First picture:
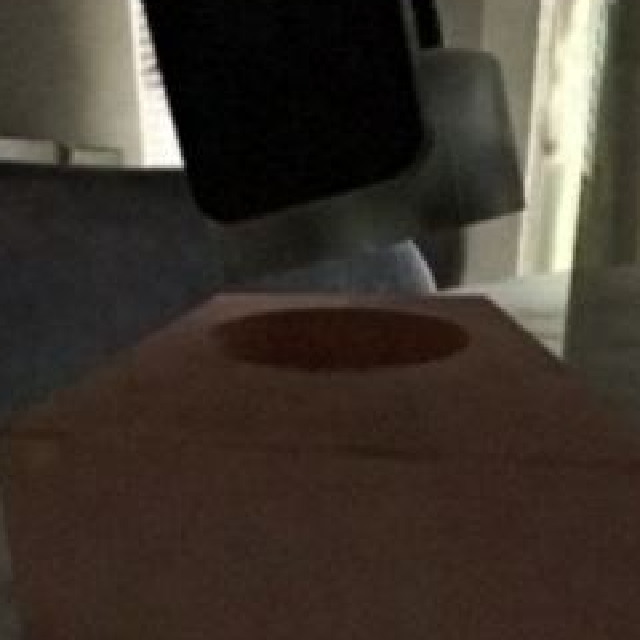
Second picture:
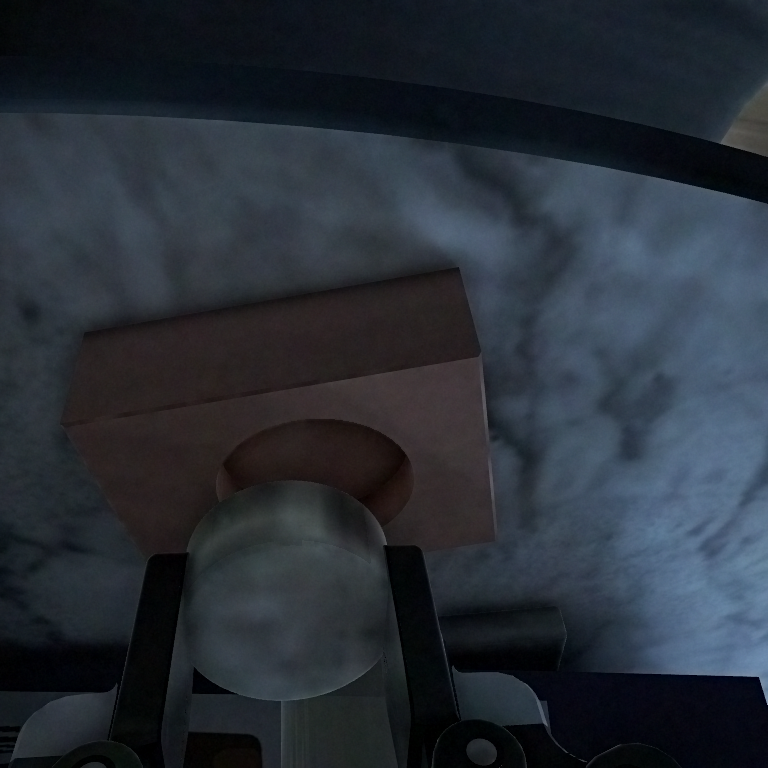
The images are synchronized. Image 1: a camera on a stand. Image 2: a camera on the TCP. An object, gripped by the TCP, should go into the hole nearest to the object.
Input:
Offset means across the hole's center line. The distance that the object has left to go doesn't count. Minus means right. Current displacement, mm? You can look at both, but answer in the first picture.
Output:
-4.4 mm
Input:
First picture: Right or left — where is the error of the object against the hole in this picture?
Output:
Right
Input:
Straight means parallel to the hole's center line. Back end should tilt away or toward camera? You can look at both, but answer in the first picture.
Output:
toward
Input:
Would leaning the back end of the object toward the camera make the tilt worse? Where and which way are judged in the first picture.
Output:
No
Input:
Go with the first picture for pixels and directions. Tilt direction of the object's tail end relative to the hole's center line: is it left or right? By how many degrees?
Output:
Left, 13°
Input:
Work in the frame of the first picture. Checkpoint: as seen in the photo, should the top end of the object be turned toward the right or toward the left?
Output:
right
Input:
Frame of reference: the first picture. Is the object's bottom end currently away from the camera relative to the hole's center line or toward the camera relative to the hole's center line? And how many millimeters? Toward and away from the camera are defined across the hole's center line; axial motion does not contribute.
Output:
Toward, 6.8 mm
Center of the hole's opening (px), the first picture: (333, 332)
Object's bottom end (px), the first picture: (367, 248)
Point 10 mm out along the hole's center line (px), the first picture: (333, 262)
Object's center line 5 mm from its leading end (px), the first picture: (358, 208)
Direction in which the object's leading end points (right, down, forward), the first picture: [0.24, 0.96, 0.14]
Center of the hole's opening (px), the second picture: (316, 487)
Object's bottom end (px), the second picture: (288, 561)
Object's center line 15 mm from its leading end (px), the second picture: (289, 621)
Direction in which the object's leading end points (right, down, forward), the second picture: [-0.12, -0.49, 0.87]
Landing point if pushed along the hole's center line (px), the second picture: (287, 508)
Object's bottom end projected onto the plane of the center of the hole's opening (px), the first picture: (365, 343)
